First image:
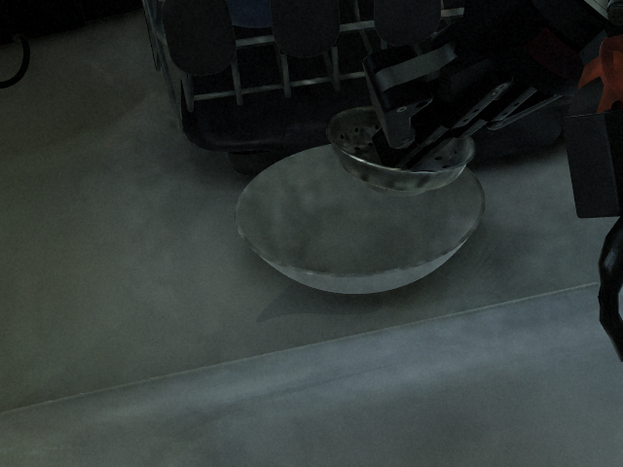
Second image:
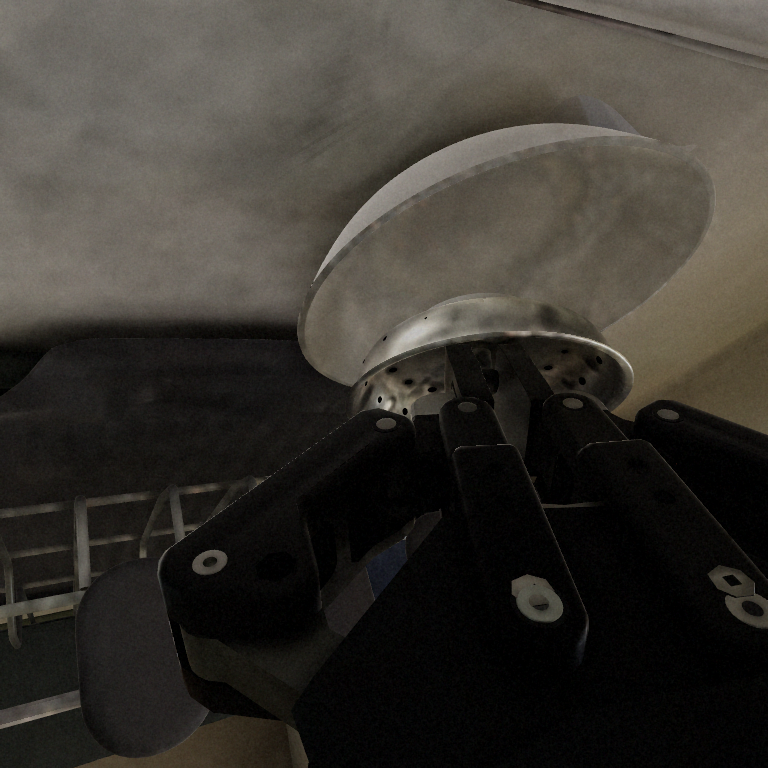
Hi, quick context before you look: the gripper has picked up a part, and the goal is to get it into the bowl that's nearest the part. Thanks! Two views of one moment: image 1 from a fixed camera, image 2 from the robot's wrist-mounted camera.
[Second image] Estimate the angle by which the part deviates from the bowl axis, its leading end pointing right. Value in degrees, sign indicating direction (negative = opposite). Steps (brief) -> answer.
Leading end at (474, 329)
10 mm back along its center line: (478, 358)
If it were straight, that would be at (484, 357)
The difference has a component of 6.3 px left
At about 3.41 px/mm, that's 6.3 / 3.41 = 1.8 mm
Its rear end leans asin(1.8 / 10) = 10° that way, so its leading end points right
So: 10
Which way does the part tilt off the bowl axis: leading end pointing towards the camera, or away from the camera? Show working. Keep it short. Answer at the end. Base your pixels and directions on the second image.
Leading end at (474, 329)
10 mm back along its center line: (478, 358)
If it were straight, that would be at (484, 357)
The difference has a component of 1.5 px towards the camera
At about 1.25 px/mm, that's 1.5 / 1.25 = 1.2 mm
Its rear end leans asin(1.2 / 10) = 7° that way, so its leading end points away from the camera
So: Away
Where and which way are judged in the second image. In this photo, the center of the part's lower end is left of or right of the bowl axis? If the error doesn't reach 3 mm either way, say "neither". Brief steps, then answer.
Leading end at (474, 329), bowl at (499, 301)
Gap along the axis ≈ 14.0 mm
Pushed straight in, it lands at (460, 290)
Its miss has a component of 32.8 px left
Scale that way ≈ 3.15 px/mm
Offset = 32.8 / 3.15 = 10.4 mm
So: Left
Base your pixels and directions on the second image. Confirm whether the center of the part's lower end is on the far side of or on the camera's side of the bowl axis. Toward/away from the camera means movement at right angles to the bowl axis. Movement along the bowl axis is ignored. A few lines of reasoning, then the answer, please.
The second image: leading end at (474, 329), bowl at (499, 301)
The first image: leading end at (393, 179), bowl at (359, 202)
Let g be the gap along the axis, d the offset away from the second image's camera, and s the offset to the right in the second image
s ≈ -10.4 mm
In the second image it looks 5.1 mm out along the axis: 0.9 g + 0.44 d + 0.01 s = 5.1
In the first image it looks 19.5 mm across the axis (right is positive): -0.78 d - 0.63 s = 19.5
Solving: g = 13.9 mm, d = -16.6 mm
So: Camera's side
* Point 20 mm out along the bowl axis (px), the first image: (357, 171)
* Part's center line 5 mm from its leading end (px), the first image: (395, 171)
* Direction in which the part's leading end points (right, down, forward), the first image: [-0.11, 0.86, 0.50]
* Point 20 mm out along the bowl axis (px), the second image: (519, 352)
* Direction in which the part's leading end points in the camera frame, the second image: [-0.04, -0.90, 0.44]
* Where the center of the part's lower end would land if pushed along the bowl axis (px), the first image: (395, 201)
